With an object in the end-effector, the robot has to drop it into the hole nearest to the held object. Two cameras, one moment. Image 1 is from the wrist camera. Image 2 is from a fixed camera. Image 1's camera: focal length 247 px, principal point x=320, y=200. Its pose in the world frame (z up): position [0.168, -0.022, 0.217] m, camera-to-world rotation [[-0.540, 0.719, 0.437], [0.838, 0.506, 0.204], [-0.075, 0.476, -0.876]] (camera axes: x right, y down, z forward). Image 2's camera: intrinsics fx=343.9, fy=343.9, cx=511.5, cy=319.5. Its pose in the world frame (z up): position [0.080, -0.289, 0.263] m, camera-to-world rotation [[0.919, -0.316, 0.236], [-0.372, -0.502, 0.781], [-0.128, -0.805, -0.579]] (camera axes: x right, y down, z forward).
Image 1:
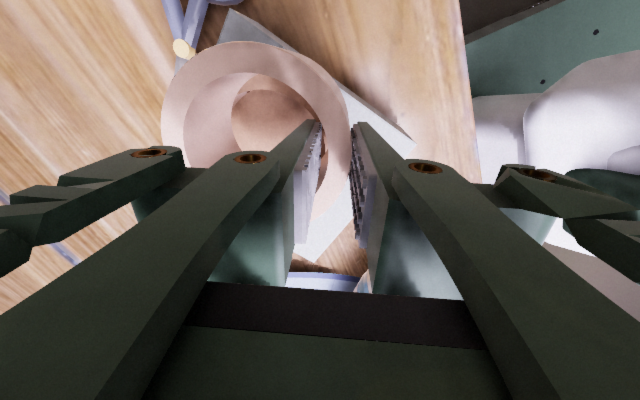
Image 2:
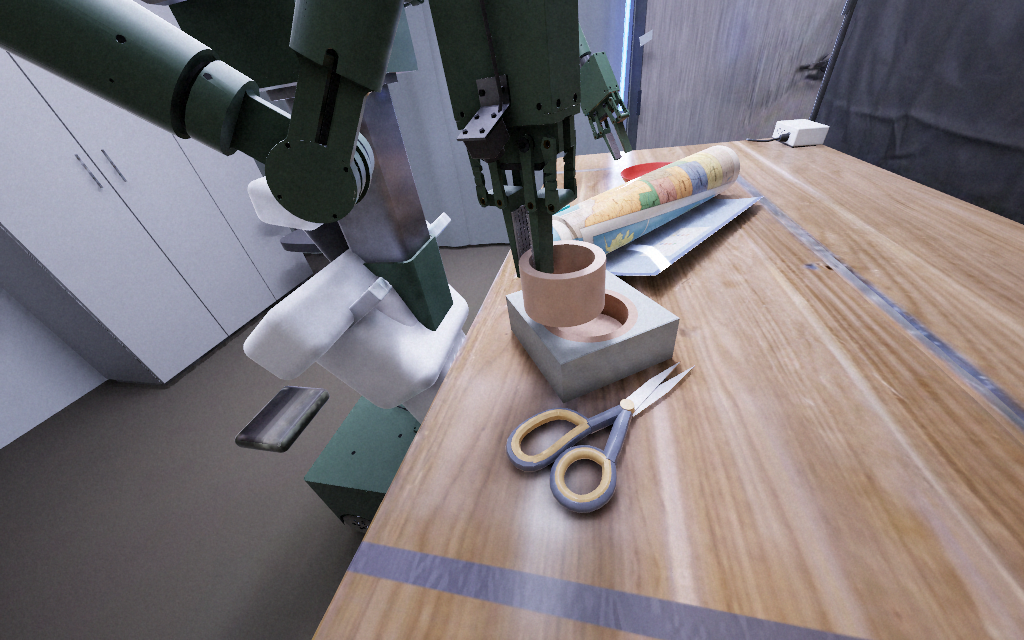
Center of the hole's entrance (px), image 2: x=587, y=311
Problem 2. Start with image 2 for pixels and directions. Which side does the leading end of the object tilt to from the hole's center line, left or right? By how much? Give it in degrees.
0°
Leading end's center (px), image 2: x=563, y=303
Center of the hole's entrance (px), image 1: x=267, y=152
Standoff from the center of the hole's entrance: 1.96 cm
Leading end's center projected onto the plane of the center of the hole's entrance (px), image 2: x=564, y=319
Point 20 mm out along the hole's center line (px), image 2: x=587, y=295
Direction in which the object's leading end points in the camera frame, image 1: [0.08, -0.48, 0.88]
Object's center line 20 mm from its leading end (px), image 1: x=273, y=136
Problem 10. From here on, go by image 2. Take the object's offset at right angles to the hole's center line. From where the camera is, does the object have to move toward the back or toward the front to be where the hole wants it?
back
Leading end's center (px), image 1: x=281, y=127
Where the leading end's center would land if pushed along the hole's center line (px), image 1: x=287, y=121
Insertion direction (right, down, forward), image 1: [0.07, -0.48, 0.88]
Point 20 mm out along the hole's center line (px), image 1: x=259, y=162
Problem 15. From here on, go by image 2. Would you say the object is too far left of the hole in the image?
Yes
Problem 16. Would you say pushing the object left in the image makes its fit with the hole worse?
Yes
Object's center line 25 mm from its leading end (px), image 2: x=562, y=281
